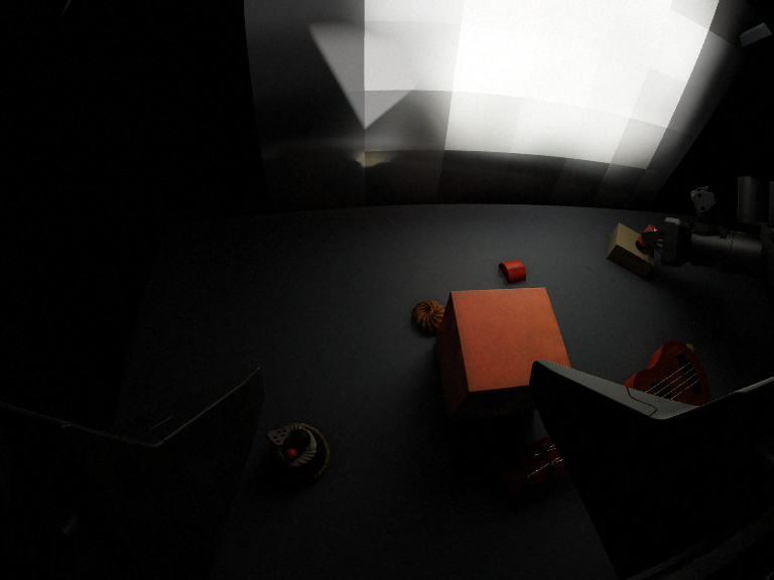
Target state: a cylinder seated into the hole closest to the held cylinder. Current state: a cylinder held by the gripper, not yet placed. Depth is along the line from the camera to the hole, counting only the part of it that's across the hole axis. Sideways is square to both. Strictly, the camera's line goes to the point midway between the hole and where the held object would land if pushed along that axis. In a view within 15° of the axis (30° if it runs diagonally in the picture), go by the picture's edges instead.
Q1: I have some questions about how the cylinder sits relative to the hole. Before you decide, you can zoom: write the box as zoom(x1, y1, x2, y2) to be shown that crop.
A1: zoom(610, 190, 720, 300)
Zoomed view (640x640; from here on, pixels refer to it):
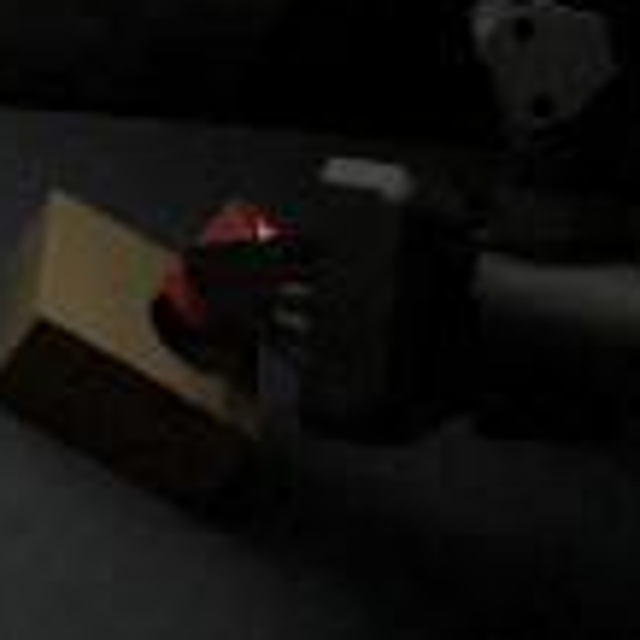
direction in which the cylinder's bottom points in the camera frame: [-0.28, 0.60, 0.75]
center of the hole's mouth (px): (193, 333)
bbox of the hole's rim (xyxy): [148, 291, 236, 376]
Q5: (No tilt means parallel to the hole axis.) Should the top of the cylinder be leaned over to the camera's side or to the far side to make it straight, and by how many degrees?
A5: To the camera's side, 14 degrees.
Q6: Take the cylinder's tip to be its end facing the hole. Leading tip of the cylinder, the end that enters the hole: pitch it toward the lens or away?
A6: Away
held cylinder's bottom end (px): (198, 314)
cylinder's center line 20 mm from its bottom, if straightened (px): (233, 265)
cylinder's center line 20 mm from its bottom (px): (242, 265)
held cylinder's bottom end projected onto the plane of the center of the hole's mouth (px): (188, 327)
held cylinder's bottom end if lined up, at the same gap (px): (202, 321)
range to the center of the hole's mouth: 63.1 cm
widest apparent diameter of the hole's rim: 108 px
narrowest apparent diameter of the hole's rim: 57 px
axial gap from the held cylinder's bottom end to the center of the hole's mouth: 5.3 mm
